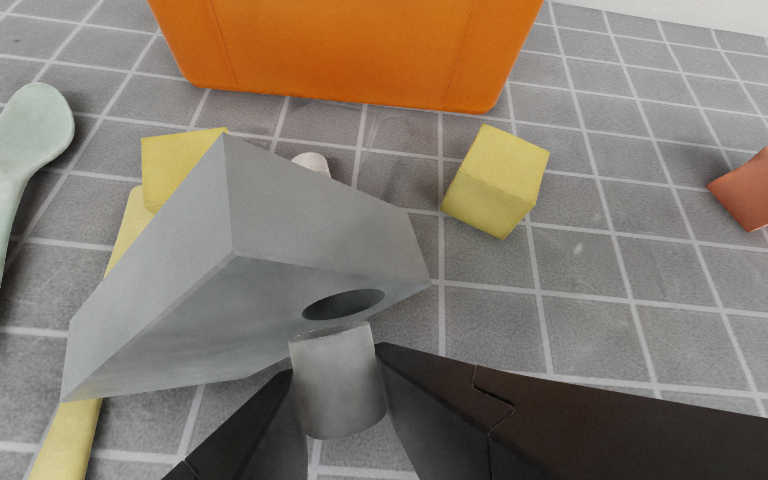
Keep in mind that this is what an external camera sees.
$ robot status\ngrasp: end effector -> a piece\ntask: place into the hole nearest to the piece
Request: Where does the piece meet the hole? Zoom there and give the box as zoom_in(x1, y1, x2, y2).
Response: zoom_in(200, 170, 430, 400)
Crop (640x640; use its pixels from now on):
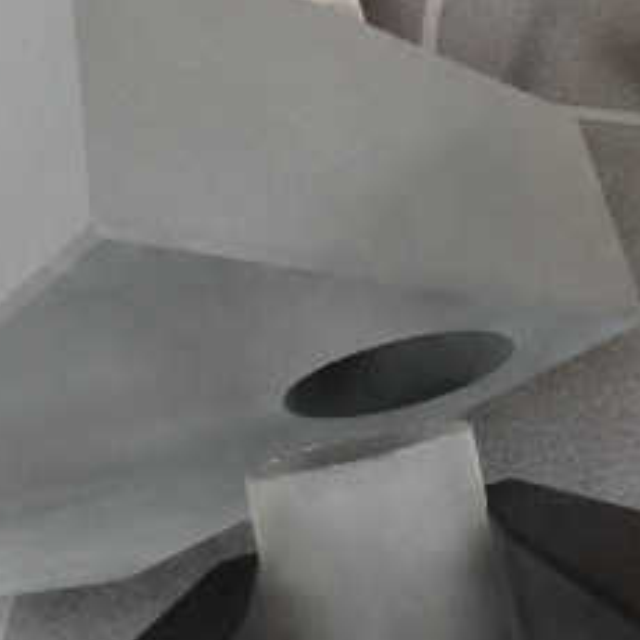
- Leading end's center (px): (359, 446)
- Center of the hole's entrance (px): (401, 377)
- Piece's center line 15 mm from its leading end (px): (392, 624)
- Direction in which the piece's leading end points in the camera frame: [-0.20, -0.97, 0.11]
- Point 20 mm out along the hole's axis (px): (455, 612)
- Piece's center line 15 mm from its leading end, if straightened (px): (396, 631)
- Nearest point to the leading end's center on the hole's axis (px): (414, 433)
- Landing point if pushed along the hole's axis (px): (348, 390)
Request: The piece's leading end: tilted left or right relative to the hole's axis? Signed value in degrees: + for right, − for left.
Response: +1
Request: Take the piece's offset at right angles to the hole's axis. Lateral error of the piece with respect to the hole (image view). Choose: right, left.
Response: Left
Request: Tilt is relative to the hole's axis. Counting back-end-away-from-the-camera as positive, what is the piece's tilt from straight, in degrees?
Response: 19 degrees
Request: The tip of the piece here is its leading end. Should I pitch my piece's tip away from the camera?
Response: Yes.
